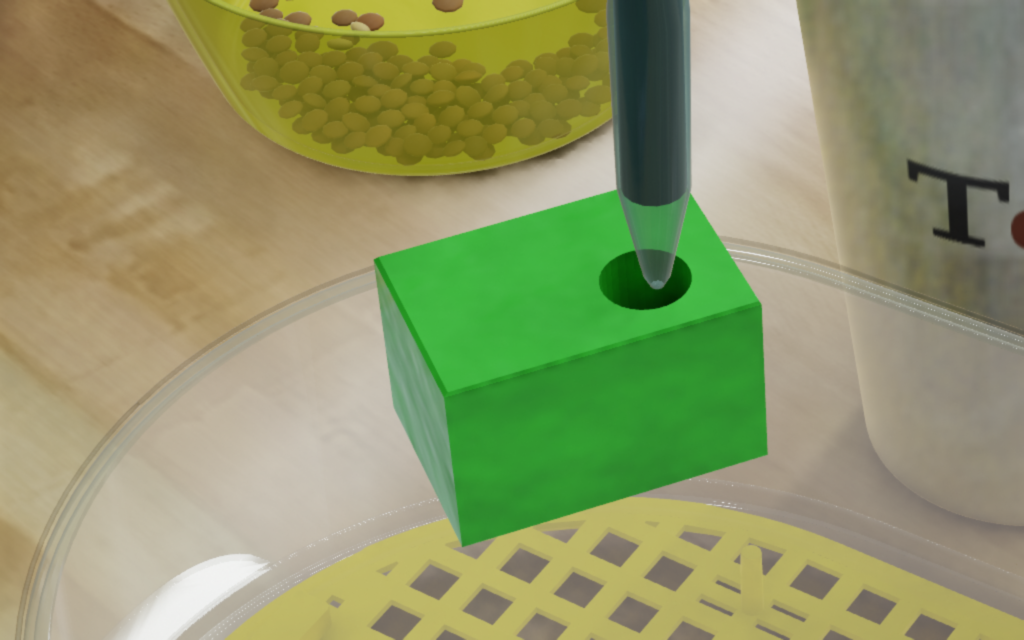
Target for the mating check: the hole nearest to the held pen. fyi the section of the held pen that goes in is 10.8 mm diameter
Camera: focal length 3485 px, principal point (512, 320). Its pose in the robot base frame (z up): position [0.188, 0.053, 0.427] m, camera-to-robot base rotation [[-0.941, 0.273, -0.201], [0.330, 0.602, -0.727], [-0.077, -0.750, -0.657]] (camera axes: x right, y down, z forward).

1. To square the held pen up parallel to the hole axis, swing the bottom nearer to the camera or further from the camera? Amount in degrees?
1 deg further
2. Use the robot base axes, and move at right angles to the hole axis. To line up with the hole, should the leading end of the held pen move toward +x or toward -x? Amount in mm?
0.2 mm +x
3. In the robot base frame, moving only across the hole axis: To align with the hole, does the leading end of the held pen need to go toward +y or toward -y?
-y
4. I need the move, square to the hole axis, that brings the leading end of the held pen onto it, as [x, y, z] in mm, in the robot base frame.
[0.2, -4.5, 0.0]
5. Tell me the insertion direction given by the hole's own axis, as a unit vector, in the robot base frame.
[0.00, 0.00, -1.00]
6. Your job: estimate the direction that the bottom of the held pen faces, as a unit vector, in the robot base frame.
[0.03, 0.01, -1.00]
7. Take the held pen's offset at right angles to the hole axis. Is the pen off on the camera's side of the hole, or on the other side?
the camera's side
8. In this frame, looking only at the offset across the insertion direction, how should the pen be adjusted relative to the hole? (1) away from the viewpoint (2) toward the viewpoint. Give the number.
1
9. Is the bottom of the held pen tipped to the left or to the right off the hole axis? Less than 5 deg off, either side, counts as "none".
none
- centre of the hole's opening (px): (645, 279)
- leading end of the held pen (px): (657, 284)
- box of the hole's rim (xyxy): [598, 249, 691, 309]
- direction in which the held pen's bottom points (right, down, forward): [0.05, 0.76, 0.64]
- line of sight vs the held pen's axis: 50 deg
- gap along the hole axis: 2.4 mm
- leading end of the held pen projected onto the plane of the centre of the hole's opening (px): (658, 297)
